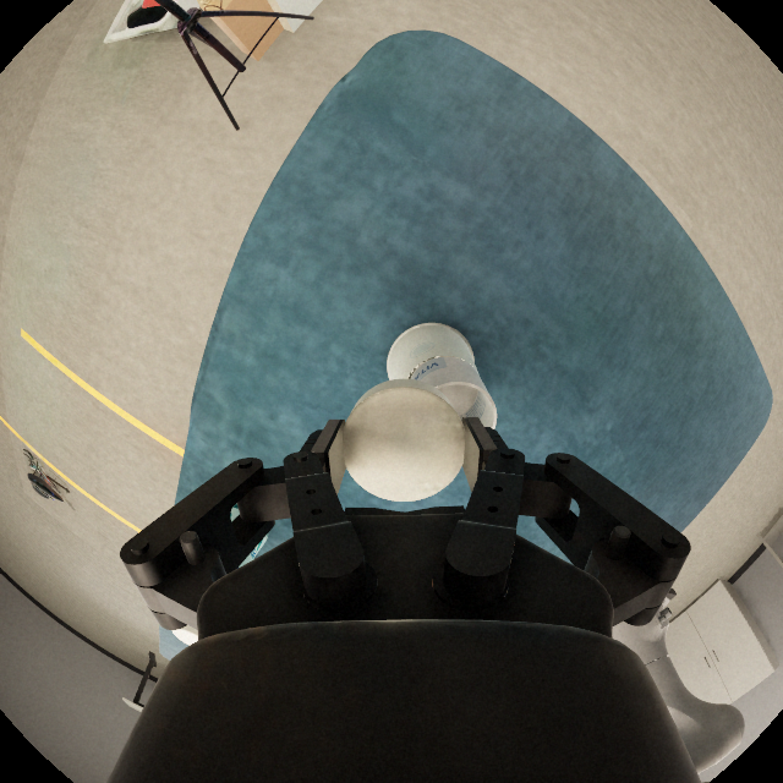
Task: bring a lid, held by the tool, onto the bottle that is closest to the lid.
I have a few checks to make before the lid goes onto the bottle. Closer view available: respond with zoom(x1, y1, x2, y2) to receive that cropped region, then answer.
zoom(270, 200, 620, 550)
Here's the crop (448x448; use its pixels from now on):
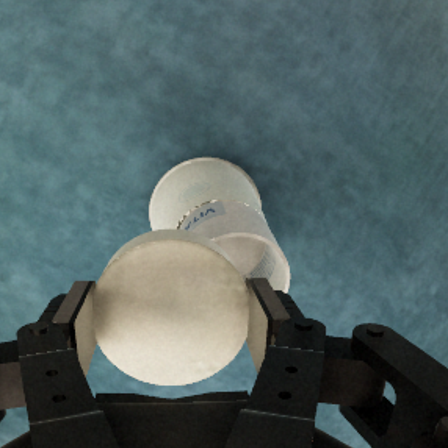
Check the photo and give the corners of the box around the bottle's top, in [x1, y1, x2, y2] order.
[180, 232, 289, 329]
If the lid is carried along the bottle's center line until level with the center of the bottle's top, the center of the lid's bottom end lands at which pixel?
(169, 267)
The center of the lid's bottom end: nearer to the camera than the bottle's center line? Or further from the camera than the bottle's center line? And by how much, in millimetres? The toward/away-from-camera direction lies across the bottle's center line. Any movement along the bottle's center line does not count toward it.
nearer, 14.2 mm
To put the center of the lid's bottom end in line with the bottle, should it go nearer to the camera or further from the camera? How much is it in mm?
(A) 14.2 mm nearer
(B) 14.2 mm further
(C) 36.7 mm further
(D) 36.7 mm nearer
B
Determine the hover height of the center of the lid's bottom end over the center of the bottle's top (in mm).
24.6 mm
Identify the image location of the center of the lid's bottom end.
(170, 297)
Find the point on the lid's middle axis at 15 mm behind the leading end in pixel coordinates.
(170, 314)
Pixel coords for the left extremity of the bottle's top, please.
(181, 294)
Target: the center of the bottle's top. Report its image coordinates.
(236, 283)
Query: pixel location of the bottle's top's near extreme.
(228, 233)
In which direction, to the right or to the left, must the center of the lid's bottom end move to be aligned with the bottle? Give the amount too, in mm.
right, 26.9 mm
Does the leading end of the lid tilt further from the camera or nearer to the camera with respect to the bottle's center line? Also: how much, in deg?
further, 8.9 degrees
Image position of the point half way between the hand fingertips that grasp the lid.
(170, 309)
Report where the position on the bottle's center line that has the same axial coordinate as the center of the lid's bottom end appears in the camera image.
(246, 314)
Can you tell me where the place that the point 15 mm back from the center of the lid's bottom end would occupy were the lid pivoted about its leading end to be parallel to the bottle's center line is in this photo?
(171, 319)
